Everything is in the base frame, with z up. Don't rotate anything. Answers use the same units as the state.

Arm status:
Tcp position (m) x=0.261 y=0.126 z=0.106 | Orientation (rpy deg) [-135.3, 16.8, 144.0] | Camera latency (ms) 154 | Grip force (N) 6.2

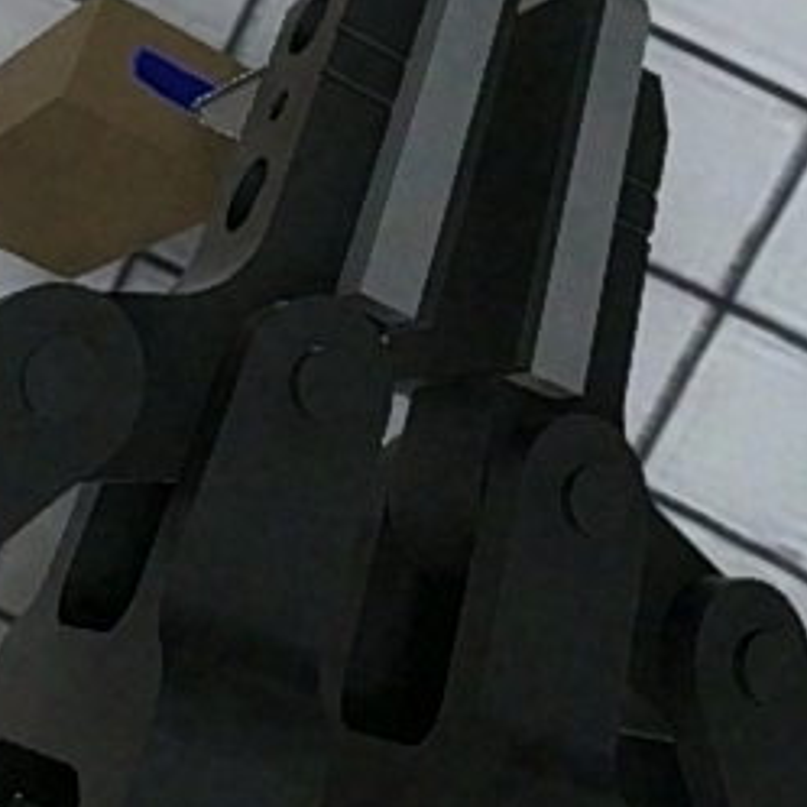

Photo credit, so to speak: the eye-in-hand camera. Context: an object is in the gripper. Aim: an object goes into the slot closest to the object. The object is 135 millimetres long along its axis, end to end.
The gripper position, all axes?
x=0.261 y=0.126 z=0.106
